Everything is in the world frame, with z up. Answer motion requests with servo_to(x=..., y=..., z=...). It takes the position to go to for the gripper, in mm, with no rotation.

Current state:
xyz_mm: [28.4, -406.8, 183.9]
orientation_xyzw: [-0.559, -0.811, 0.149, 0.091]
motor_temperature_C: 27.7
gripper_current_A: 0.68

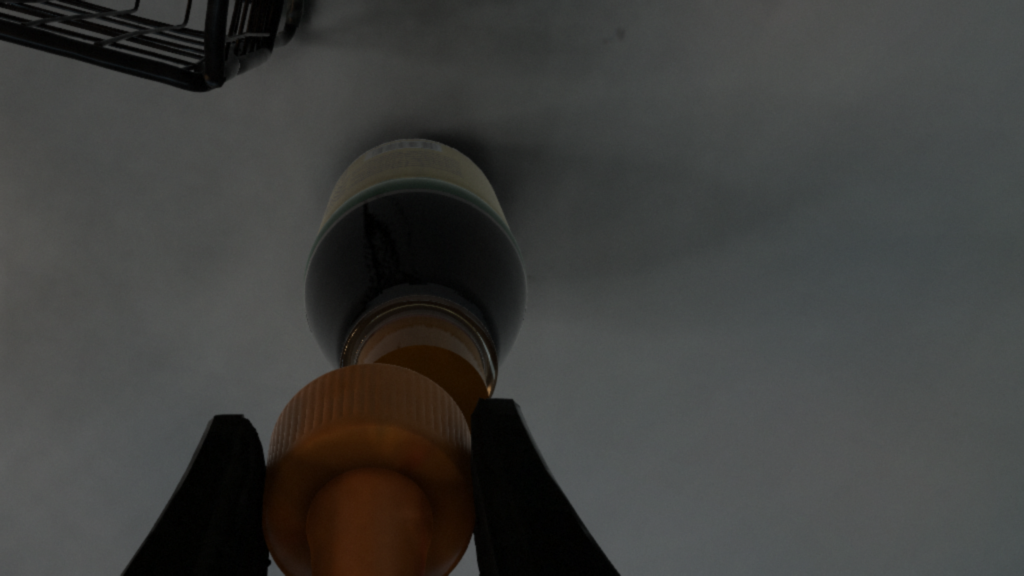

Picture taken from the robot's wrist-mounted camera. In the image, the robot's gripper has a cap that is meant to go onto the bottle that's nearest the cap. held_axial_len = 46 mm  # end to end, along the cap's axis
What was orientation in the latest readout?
[-0.559, -0.811, 0.149, 0.091]

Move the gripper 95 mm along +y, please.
servo_to(x=28.4, y=-311.8, z=183.9)
